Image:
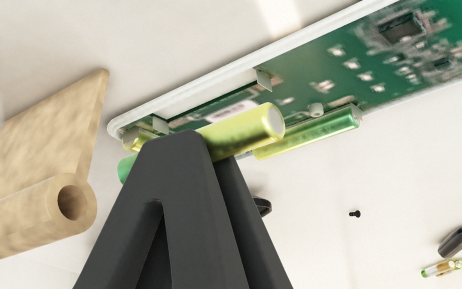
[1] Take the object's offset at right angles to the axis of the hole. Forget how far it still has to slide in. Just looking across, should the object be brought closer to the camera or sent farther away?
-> closer
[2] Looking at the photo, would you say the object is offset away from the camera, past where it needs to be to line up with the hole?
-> Yes
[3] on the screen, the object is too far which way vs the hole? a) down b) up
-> b
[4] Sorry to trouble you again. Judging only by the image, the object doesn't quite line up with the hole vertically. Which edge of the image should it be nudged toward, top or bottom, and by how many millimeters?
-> Bottom, 2 mm
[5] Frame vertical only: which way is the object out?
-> Toward the top
